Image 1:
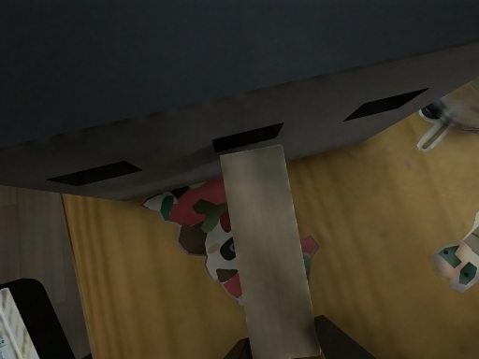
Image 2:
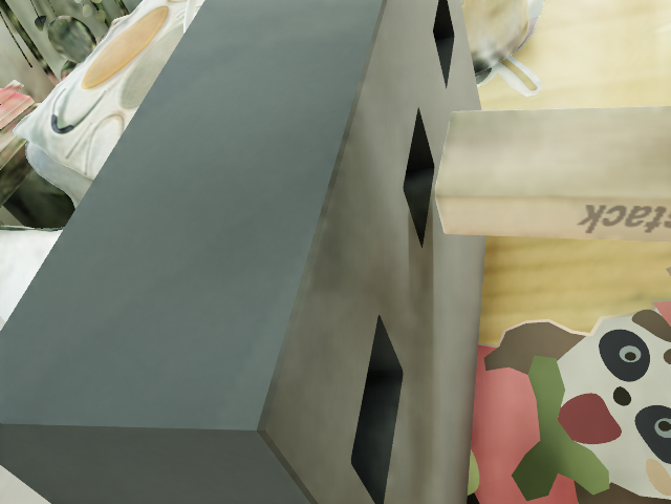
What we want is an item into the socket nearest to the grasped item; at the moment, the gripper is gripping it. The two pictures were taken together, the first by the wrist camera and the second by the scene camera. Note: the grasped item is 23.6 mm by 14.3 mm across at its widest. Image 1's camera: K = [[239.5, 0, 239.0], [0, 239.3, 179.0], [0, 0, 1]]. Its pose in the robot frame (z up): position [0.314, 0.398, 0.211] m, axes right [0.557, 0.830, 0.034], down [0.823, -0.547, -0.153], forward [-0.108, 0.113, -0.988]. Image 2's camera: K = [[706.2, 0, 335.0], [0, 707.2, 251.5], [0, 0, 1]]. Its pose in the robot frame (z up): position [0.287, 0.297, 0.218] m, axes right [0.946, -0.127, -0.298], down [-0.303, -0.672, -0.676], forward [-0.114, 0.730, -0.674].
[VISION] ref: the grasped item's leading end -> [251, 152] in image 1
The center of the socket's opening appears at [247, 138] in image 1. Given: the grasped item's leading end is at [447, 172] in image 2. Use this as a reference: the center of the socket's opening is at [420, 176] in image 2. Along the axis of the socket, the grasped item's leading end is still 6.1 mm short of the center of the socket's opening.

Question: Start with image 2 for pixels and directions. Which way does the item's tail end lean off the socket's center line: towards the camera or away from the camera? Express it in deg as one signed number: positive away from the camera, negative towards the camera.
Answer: -1

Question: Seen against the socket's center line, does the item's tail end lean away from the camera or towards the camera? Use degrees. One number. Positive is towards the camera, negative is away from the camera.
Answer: +1

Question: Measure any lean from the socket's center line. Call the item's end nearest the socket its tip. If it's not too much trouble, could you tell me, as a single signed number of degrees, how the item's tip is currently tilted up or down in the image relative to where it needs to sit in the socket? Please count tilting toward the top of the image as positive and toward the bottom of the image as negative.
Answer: +6°

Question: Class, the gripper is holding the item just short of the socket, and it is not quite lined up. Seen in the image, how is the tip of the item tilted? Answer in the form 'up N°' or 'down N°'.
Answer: up 6°

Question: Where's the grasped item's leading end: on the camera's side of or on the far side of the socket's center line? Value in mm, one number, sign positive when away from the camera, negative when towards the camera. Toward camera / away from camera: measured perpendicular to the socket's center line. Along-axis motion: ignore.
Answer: -0.1

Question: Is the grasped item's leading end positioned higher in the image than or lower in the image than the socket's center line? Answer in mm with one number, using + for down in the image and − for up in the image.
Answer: -0.2

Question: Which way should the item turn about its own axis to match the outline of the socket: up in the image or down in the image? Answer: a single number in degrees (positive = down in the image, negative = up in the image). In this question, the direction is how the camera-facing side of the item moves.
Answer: -8

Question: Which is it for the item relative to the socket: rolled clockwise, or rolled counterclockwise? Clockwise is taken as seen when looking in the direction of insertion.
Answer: counterclockwise
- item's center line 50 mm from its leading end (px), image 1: [273, 280]
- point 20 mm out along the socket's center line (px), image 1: [260, 186]
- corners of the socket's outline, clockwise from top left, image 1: [211, 139], [284, 122], [275, 138], [215, 152]
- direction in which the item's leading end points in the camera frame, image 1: [-0.16, -0.98, 0.08]
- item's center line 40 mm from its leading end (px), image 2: [646, 173]
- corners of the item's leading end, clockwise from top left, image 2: [450, 110], [459, 154], [443, 235], [432, 193]
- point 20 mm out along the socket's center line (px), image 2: [512, 166]
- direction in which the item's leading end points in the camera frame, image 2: [-0.93, -0.05, 0.36]
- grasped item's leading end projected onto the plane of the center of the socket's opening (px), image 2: [420, 175]
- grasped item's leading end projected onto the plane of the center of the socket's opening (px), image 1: [247, 138]
